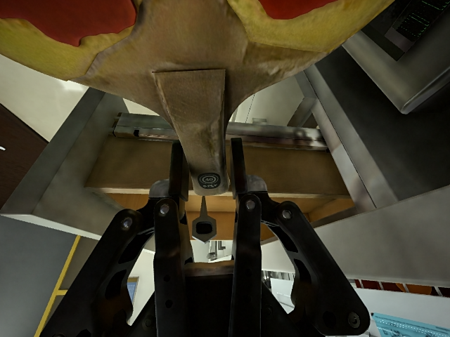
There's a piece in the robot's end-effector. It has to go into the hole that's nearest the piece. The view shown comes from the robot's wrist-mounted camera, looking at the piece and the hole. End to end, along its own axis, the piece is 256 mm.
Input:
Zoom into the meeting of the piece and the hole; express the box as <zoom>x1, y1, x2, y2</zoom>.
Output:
<zoom>140, 40, 380, 280</zoom>
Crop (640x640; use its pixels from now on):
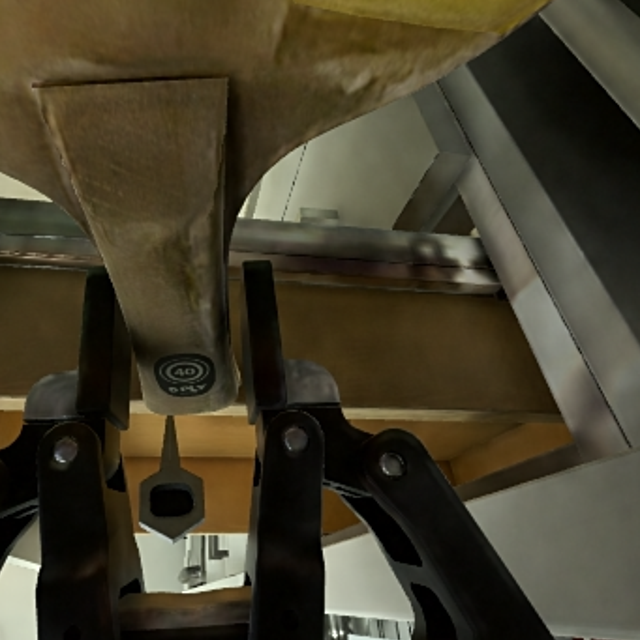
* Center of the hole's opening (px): (172, 499)
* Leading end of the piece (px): (192, 383)
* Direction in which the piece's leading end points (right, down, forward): [-0.01, 0.52, 0.86]
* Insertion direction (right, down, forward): [-0.11, 0.52, 0.85]
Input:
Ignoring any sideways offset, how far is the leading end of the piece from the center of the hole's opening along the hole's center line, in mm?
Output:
Unclear from nearly end-on: probably 202 to 238 mm. A side view would help.
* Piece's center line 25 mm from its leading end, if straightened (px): (195, 346)
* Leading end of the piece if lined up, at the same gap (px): (170, 379)
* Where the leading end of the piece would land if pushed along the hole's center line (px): (181, 501)
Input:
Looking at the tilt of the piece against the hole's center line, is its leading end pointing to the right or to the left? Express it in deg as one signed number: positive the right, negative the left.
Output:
5.7
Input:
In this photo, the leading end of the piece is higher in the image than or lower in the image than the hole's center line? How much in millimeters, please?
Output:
Lower, 1.0 mm
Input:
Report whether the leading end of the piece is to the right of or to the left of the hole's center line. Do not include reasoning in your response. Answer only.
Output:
Right
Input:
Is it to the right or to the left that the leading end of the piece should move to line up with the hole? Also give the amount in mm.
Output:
Left, 7.6 mm
